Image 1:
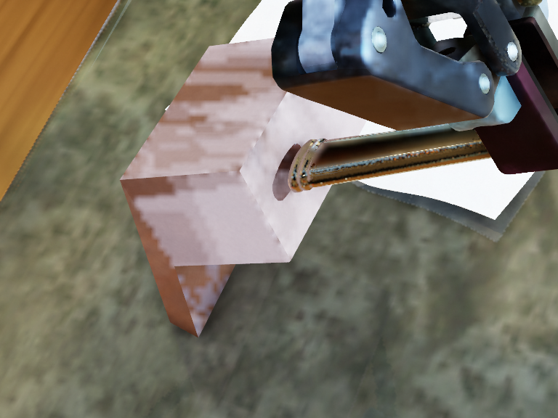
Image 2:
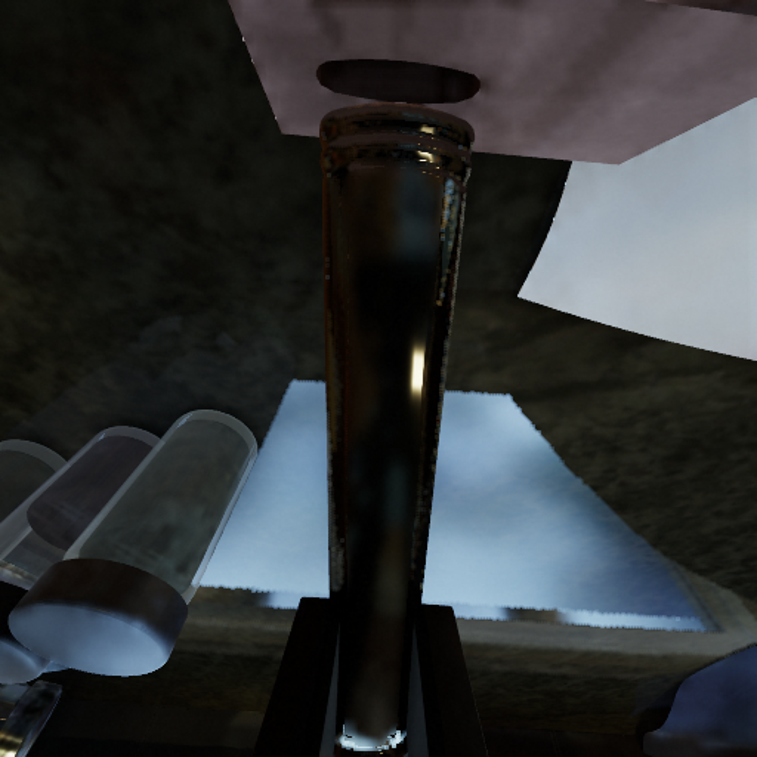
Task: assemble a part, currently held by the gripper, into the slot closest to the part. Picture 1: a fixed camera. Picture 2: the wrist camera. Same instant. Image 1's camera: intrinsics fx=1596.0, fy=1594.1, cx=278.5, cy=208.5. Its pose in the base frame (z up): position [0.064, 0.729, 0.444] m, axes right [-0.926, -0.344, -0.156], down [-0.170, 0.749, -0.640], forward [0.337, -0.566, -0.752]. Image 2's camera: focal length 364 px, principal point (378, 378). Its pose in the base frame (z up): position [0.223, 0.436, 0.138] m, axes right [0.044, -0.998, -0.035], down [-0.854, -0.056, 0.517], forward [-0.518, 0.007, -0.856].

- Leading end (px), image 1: (297, 167)
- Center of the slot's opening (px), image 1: (288, 172)
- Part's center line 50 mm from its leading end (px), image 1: (434, 146)
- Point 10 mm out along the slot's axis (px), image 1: (315, 170)
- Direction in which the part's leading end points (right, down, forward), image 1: [-0.79, 0.11, 0.60]
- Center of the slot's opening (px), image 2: (398, 83)
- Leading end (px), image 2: (398, 113)
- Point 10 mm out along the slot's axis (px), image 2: (394, 162)
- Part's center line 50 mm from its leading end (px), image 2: (382, 463)
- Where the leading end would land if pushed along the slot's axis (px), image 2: (400, 76)
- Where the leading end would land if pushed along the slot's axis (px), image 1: (286, 168)
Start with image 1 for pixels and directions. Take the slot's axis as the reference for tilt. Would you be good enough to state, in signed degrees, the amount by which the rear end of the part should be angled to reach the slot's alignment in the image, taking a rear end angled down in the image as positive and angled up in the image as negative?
+4°
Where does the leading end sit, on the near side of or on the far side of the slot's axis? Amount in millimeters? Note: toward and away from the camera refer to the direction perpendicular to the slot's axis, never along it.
Near side, 1.1 mm
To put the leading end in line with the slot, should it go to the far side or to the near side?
Far side
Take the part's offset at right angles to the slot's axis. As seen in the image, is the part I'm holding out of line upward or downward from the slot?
upward
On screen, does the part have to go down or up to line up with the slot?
Down
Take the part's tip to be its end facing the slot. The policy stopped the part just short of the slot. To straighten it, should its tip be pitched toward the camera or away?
Its tip should be pitched toward the camera.
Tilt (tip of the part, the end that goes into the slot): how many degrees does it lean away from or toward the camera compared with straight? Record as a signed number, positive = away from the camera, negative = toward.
2°
